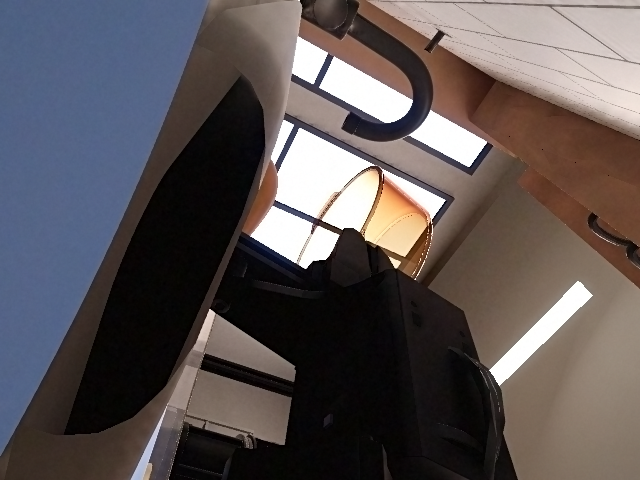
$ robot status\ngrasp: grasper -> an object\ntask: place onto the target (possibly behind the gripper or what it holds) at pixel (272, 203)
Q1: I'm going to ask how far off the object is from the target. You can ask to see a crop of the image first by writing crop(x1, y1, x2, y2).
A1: crop(240, 120, 450, 330)
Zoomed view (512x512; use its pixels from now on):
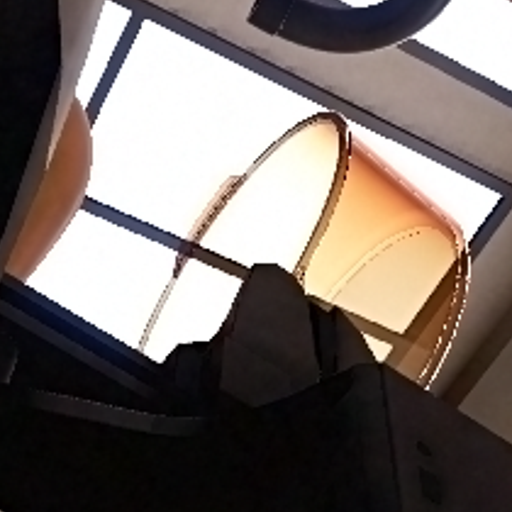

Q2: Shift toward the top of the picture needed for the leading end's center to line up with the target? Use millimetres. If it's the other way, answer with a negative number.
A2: +0.6

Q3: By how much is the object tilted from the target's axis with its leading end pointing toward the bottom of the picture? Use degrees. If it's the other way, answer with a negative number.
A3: -9

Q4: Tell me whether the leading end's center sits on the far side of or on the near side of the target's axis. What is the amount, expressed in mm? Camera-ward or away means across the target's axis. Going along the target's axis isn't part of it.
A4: Unclear from this view: probably between 16.0 mm to the near side and 4.0 mm to the far side. A closer look or another angle would help.

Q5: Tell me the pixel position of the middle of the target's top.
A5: (78, 204)

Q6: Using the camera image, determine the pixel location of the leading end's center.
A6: (223, 271)

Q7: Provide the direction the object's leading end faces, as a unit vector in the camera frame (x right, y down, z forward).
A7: [-0.82, -0.51, -0.25]

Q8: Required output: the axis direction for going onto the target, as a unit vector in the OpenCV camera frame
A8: [-0.89, -0.38, -0.25]

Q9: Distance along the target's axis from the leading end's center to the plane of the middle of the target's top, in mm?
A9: 34.3 mm

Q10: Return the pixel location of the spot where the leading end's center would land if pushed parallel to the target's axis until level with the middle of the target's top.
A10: (82, 209)
